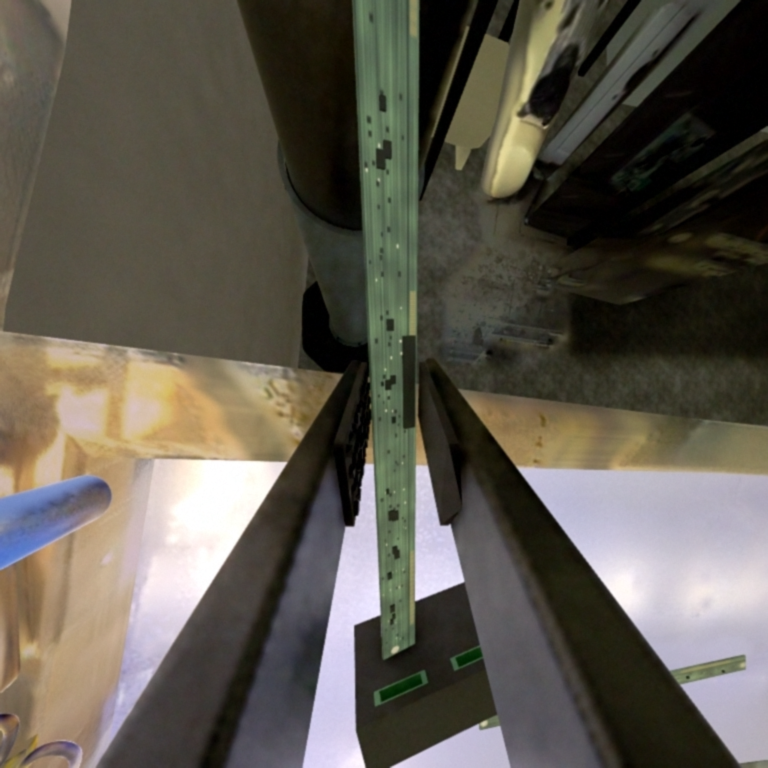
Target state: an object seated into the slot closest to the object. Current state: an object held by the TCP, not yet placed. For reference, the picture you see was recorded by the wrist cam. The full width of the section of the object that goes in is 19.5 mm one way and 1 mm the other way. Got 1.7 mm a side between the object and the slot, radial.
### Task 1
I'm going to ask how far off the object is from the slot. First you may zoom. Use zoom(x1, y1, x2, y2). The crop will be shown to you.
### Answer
zoom(290, 510, 510, 730)
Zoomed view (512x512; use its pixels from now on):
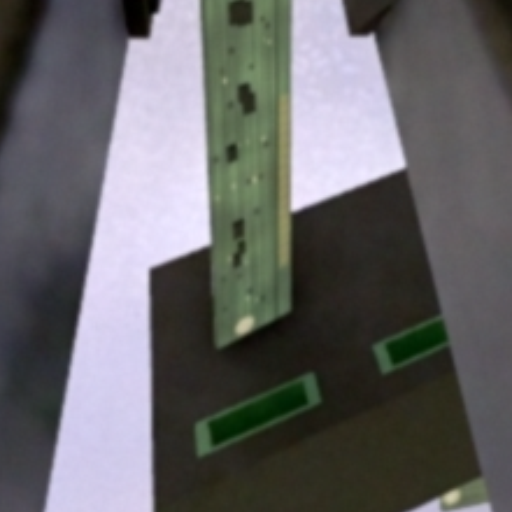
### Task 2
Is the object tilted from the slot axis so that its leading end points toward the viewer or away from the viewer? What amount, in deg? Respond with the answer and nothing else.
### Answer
away, 15°
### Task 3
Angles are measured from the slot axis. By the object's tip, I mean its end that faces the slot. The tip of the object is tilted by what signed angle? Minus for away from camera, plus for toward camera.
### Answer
-15°
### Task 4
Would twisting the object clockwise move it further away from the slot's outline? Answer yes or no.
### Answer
No
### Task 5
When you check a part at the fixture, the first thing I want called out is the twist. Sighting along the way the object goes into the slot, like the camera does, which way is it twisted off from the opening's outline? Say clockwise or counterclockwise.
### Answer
counterclockwise
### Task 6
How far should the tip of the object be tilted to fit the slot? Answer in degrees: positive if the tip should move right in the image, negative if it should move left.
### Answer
+8°
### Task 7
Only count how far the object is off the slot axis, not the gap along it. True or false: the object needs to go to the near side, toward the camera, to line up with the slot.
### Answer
True
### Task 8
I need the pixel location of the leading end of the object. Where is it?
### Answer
(253, 327)
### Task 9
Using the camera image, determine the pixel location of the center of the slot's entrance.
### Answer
(257, 413)
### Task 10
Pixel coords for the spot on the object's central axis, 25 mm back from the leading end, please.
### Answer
(252, 255)
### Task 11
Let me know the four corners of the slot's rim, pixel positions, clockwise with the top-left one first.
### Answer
(206, 421), (303, 379), (309, 404), (209, 449)
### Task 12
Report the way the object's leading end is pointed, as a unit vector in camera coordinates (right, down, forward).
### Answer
[0.03, 0.97, 0.25]
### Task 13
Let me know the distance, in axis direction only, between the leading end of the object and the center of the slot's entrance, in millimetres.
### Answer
3.9 mm
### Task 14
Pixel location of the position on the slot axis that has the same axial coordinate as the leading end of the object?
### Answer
(253, 396)
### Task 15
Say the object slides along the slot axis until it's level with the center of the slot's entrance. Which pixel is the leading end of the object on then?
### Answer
(257, 341)
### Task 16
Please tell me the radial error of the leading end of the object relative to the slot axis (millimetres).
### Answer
12.7 mm
